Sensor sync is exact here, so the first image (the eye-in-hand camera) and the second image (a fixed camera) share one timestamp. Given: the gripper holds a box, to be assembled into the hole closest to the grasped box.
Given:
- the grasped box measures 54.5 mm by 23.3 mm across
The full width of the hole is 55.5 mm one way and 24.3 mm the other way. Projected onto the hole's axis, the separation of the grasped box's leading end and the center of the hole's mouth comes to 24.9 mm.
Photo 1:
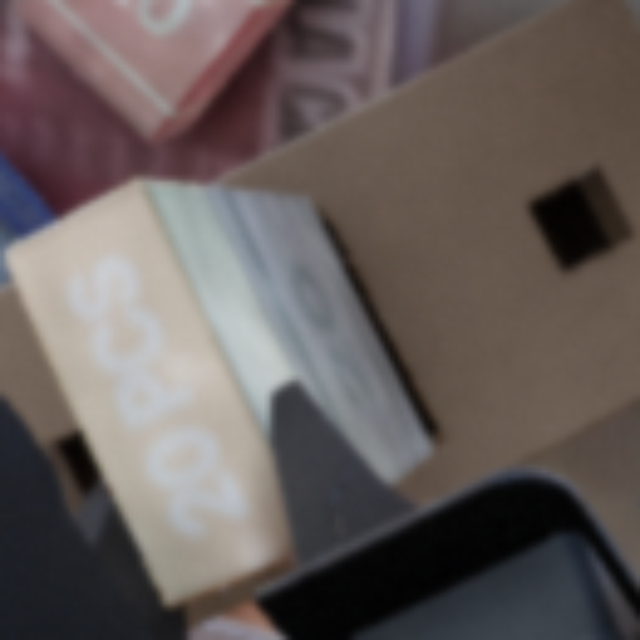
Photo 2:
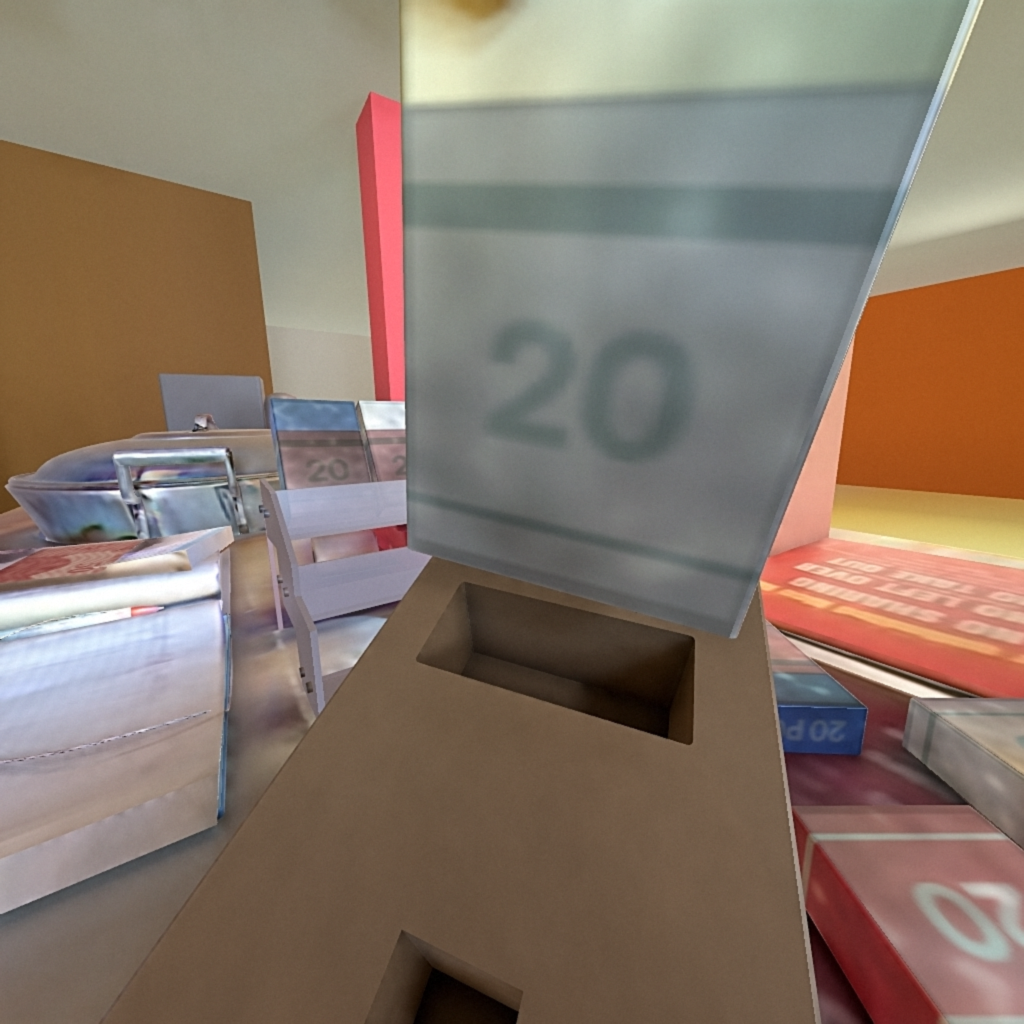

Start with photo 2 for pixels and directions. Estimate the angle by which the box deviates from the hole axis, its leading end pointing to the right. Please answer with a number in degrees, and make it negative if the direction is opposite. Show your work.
Leading end at (569, 557)
50 mm back along its center line: (622, 237)
If it were straight, that would be at (590, 233)
The difference has a component of 36.8 px to the right
At about 8.21 px/mm, that's 36.8 / 8.21 = 4.5 mm
Its back end leans asin(4.5 / 50) = 5° that way, so its leading end points to the left
Final answer: -5
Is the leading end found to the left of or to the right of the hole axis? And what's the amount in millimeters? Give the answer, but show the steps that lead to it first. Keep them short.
Leading end at (569, 557), hole at (556, 648)
Gap along the axis ≈ 24.9 mm
Pushed straight in, it lands at (564, 641)
Its miss has a component of 7.3 px to the right
Scale that way ≈ 4.68 px/mm
Offset = 7.3 / 4.68 = 1.6 mm
Final answer: 1.6 mm right
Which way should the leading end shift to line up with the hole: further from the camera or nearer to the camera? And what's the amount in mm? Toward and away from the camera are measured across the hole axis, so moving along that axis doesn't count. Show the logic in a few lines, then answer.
Leading end at (569, 557), hole at (556, 648)
Gap along the axis ≈ 24.9 mm
Pushed straight in, it lands at (564, 641)
Its miss has a component of 7.7 px further from the camera
Scale that way ≈ 3.91 px/mm
Offset = 7.7 / 3.91 = 2.0 mm
Final answer: 2.0 mm nearer
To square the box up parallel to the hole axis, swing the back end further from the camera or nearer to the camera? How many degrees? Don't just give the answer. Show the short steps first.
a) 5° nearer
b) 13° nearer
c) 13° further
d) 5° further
If it were straight, the box would be seen about 47° from end-on
It's seen about 60° from end-on
Its back end leans 60 - 47 = 13° further from the camera, so its leading end points nearer to the camera
Final answer: b
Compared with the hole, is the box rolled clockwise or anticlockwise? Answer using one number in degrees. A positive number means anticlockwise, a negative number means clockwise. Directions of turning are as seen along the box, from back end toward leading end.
-1
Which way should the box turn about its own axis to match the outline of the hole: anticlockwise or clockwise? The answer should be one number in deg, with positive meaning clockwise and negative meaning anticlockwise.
-1
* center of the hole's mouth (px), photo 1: (332, 349)
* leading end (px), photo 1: (317, 350)
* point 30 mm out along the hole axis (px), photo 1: (330, 350)
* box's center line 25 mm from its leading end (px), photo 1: (280, 360)
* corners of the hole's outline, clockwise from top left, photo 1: (218, 257), (323, 204), (447, 440), (341, 494)
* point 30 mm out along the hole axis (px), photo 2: (561, 542)
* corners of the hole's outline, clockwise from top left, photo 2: (461, 581), (695, 636), (693, 746), (414, 661)
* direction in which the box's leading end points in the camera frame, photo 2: [-0.09, 0.90, 0.42]
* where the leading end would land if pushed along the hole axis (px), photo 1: (320, 349)
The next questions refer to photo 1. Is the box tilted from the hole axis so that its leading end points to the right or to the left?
right
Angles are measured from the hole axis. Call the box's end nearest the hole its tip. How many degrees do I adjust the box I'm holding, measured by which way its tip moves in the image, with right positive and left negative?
-13°
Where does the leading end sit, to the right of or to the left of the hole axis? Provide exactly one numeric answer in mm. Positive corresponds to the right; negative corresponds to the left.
-2.5
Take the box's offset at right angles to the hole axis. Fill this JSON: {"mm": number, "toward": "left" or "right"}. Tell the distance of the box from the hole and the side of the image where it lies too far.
{"mm": 2.5, "toward": "left"}
